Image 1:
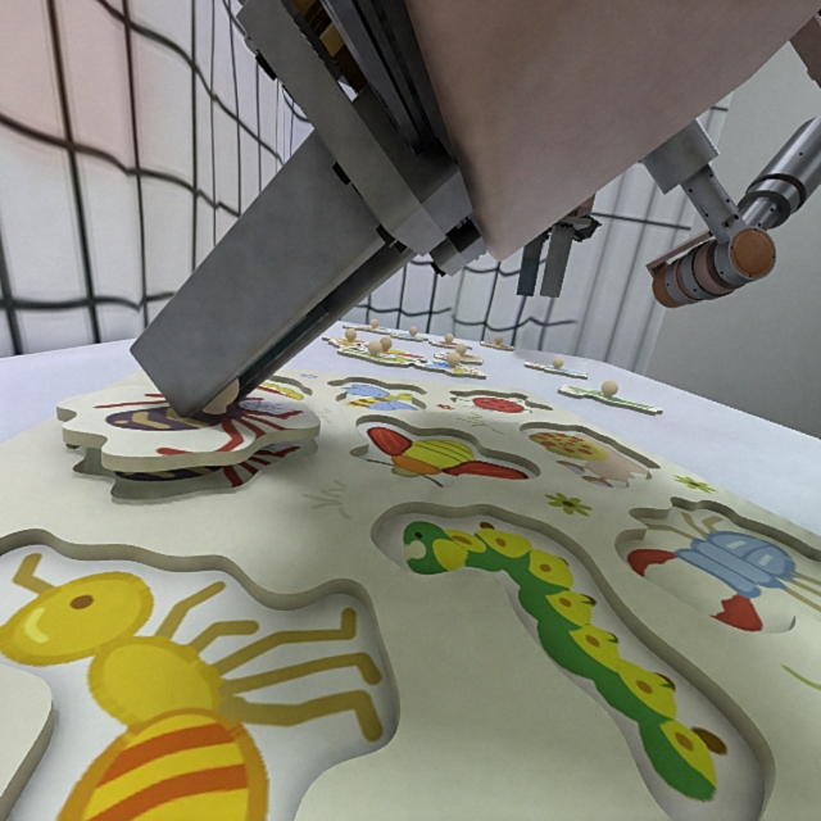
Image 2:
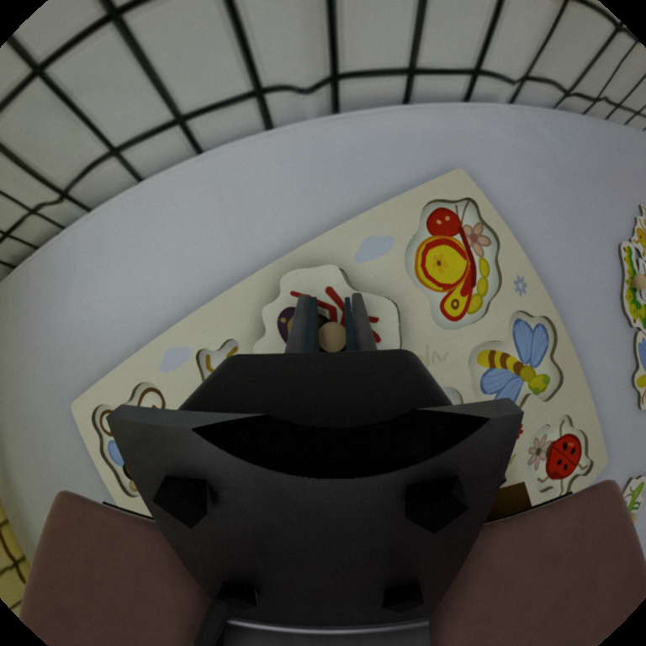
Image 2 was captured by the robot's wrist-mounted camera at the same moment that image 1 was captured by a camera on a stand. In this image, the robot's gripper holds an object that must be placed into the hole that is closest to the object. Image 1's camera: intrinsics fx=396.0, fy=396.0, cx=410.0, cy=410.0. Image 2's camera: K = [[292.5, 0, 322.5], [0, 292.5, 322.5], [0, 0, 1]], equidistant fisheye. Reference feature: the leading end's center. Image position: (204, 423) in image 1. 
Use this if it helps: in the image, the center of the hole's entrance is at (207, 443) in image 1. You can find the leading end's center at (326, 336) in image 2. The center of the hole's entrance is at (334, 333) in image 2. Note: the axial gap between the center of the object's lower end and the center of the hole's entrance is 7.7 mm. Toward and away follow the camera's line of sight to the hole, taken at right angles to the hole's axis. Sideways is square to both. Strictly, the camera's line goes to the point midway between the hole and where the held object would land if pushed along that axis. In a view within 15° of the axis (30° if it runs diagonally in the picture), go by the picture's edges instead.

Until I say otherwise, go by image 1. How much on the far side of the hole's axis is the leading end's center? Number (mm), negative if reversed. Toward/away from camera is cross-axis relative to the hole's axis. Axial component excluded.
-3.7
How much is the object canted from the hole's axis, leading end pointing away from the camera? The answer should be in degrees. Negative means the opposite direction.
0
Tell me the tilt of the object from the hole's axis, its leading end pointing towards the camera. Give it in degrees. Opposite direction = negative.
0
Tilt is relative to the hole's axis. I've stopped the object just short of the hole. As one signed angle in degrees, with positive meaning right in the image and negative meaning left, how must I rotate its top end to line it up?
-2°
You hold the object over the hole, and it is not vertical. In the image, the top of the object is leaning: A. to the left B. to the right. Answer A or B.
B
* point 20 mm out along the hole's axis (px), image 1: (207, 377)
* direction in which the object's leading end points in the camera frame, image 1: [-0.17, 0.95, 0.26]
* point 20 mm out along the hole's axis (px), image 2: (333, 329)
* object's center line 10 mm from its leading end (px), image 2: (326, 335)
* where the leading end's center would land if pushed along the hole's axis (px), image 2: (327, 337)
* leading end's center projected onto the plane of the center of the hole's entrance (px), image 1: (204, 448)
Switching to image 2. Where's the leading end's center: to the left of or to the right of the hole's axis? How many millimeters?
left, 3.2 mm
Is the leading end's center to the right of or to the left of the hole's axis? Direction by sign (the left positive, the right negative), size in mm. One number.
3.2
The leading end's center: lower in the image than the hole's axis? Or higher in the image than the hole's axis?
lower
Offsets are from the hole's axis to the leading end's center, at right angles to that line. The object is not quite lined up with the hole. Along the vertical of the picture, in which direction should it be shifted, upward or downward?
Upward
